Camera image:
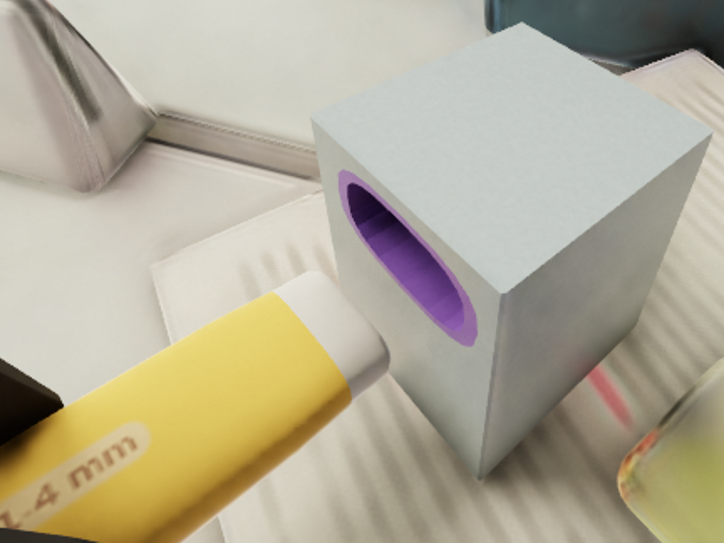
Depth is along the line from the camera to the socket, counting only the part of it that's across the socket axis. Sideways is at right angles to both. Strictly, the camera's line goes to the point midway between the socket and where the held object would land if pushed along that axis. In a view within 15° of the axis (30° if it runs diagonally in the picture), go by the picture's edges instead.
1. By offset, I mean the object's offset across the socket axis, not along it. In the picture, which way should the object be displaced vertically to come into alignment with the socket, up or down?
Up
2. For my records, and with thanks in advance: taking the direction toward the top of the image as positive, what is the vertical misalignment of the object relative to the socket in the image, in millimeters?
-4.5 mm
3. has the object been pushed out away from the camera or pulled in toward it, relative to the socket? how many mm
pushed out away from the camera, 18.8 mm
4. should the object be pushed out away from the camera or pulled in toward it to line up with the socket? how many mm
pulled in toward the camera, 18.8 mm
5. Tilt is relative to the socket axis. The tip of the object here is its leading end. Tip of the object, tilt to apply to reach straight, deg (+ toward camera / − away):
4.4°
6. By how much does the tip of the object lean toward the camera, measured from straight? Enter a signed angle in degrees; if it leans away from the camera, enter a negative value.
-4.4°
